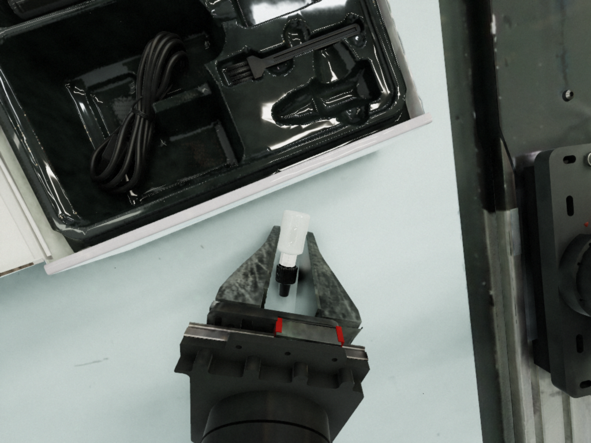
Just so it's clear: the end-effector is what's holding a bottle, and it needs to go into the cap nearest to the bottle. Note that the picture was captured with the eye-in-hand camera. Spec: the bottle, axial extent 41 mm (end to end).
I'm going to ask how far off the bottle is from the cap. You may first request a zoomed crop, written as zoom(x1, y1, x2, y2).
zoom(250, 210, 350, 310)
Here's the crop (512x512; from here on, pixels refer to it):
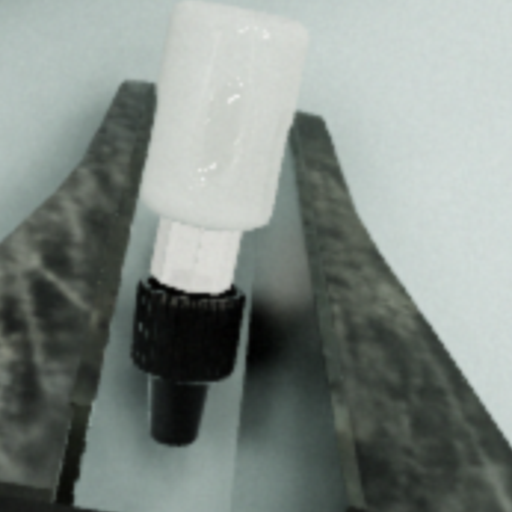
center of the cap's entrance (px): [192, 286]
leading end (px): [190, 279]
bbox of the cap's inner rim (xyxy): [146, 274, 237, 299]
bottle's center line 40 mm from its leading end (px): [241, 17]
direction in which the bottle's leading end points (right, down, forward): [-0.19, 0.98, 0.10]
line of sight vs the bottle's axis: 73°
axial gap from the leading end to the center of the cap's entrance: 1.0 mm

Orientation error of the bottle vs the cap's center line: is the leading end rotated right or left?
left

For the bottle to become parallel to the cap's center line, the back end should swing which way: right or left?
left

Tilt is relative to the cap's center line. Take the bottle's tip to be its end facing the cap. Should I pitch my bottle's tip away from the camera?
No.

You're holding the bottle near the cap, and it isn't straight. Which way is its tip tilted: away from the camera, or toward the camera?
away
